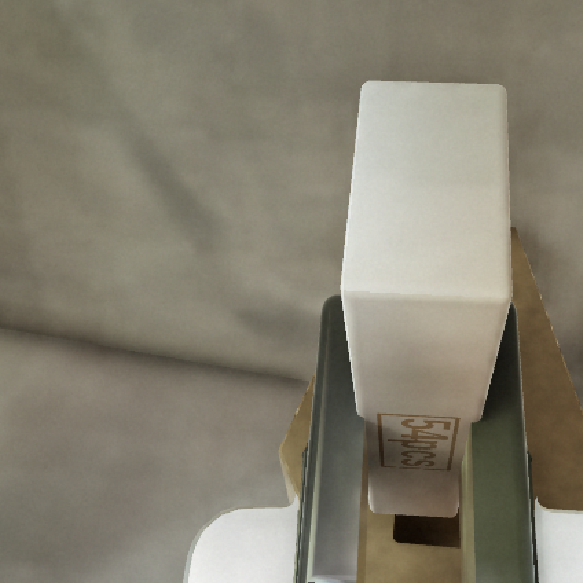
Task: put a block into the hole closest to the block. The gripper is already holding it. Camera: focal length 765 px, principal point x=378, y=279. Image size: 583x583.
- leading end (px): x=416, y=432
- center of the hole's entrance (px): x=441, y=463
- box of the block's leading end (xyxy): [369, 355, 458, 519]
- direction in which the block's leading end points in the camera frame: [0.03, 0.50, 0.86]
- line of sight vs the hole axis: 24.6 deg
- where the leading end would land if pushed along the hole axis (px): x=414, y=452
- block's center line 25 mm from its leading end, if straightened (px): x=424, y=357
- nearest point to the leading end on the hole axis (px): x=444, y=443

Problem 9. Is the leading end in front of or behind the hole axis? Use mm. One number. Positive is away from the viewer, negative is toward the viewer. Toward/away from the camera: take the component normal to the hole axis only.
+1

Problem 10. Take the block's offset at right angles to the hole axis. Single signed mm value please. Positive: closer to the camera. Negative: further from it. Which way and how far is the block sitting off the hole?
-1

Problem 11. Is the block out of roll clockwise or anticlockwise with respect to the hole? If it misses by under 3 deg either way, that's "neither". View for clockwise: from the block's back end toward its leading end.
neither

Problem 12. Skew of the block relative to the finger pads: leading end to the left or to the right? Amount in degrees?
0.2 deg right

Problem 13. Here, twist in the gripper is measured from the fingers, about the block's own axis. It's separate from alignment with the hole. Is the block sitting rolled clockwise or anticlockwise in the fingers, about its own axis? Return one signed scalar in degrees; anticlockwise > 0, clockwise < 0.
-2.0

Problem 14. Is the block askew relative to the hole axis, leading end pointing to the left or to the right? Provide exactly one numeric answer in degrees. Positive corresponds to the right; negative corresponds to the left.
+0.7

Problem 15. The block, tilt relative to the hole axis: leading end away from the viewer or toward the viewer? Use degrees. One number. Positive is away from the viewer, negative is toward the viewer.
+7.6

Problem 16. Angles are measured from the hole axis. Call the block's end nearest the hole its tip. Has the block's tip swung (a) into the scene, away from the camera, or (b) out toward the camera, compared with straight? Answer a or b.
a
